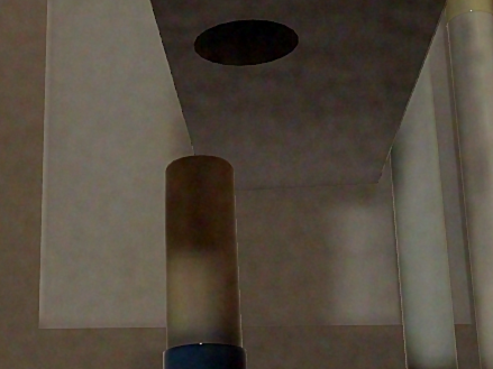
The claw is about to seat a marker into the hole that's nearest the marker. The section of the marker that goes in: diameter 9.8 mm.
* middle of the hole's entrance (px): (245, 44)
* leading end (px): (199, 166)
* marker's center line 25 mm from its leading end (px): (204, 341)
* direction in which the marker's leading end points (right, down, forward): [-0.02, -0.95, 0.31]
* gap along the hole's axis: 18.3 mm
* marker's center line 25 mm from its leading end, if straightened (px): (204, 344)
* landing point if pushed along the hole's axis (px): (195, 45)
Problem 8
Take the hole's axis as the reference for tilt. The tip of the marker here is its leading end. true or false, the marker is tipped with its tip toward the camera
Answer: false
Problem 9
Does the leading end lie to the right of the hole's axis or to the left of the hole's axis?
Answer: left
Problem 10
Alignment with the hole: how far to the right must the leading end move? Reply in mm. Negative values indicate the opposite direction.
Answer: +7.3
